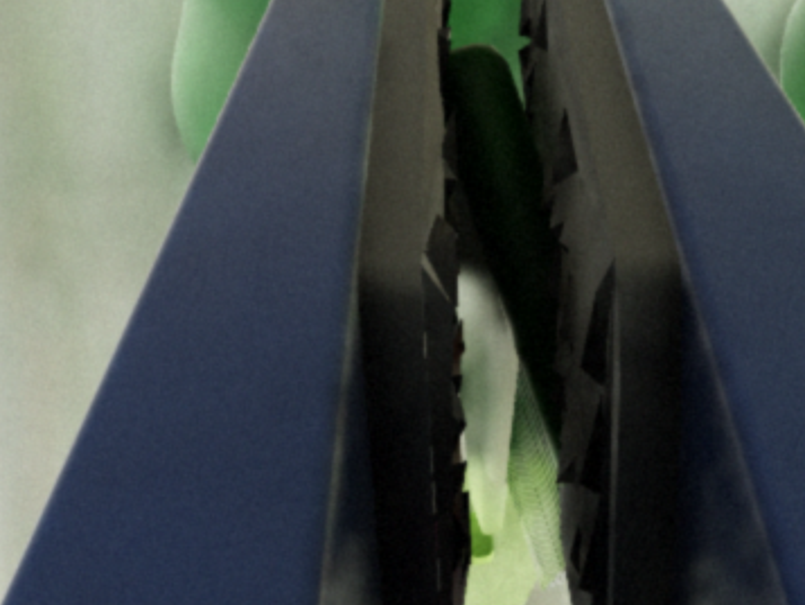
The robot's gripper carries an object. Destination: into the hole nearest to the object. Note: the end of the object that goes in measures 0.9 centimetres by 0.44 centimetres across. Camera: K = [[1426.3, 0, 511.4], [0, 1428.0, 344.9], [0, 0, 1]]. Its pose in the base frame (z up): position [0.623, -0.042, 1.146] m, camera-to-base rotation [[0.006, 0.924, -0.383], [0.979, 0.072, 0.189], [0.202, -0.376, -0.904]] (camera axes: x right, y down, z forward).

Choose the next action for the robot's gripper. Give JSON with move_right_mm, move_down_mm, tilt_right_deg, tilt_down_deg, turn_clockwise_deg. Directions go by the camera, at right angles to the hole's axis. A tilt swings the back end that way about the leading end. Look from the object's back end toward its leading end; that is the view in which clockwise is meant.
{"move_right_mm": -1.7, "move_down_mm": 5.0, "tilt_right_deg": 0, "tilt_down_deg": 9, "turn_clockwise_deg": 15}
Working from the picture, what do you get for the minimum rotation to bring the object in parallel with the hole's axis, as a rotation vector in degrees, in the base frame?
[0, 9, 2]
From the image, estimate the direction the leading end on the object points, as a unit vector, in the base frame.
[-0.18, 0.18, -0.97]
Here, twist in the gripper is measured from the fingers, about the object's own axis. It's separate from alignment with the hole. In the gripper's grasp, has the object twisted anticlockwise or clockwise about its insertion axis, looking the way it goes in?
Anticlockwise
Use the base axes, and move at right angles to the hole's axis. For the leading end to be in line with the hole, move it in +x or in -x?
+x
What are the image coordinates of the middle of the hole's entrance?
(478, 538)
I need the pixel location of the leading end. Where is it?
(487, 511)
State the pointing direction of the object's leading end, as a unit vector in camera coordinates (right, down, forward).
[-0.02, 0.21, 0.98]
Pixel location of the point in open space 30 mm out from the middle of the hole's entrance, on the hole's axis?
(475, 553)
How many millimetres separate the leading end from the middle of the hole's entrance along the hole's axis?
Hard to tell from nearly end-on: probably 0 to 22 mm. A look from the side would settle it.
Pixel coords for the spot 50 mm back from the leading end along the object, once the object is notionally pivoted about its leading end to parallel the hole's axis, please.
(484, 533)
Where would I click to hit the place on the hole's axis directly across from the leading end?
(478, 538)
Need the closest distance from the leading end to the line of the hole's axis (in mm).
5 mm
